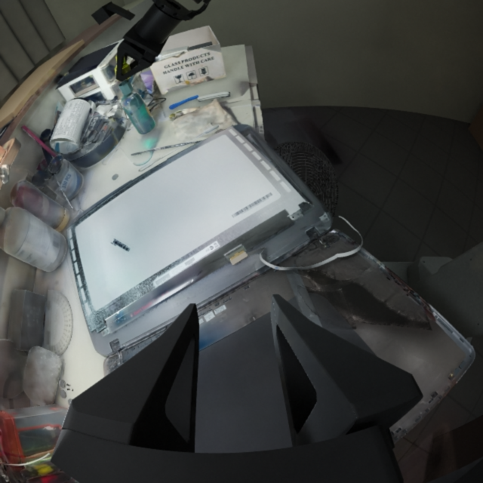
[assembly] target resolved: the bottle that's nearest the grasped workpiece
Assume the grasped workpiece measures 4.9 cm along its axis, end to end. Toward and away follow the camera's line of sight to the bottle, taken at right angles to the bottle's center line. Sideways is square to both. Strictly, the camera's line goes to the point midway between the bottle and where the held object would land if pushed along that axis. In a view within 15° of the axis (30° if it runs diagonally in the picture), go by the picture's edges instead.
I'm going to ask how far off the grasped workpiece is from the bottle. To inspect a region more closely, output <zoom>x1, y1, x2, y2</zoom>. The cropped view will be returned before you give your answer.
<zoom>80, 40, 180, 140</zoom>
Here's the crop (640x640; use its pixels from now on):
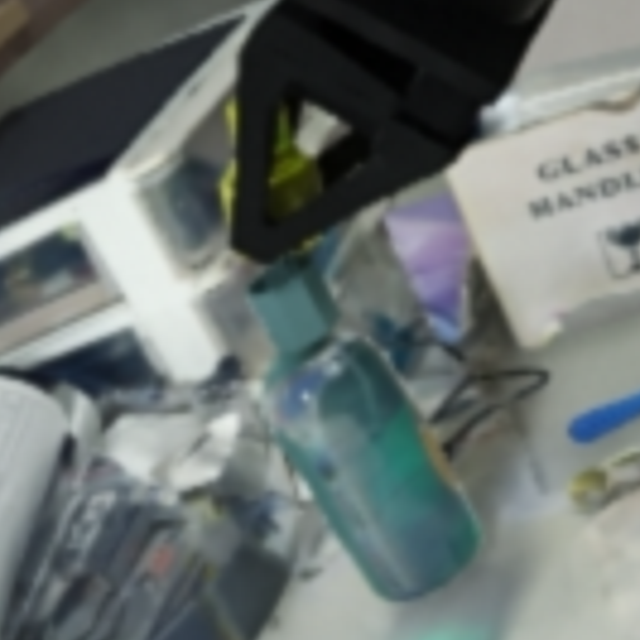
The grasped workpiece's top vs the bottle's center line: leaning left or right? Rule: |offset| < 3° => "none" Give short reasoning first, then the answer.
Leading end at [281, 239]
10 mm back along its center line: [276, 211]
If it were straight, that would be at [268, 213]
The difference has a component of 7.8 px right
At about 3.5 px/mm, that's 7.8 / 3.5 = 2.2 mm
Its top leans asin(2.2 / 10) = 13° that way, so its leading end points left
Answer: right
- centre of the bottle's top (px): [278, 275]
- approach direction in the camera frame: [0.12, 0.38, 0.92]
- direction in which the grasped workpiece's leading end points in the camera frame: [-0.14, 0.38, 0.91]
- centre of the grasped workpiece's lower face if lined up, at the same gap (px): [264, 249]
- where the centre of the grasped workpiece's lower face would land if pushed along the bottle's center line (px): [295, 265]
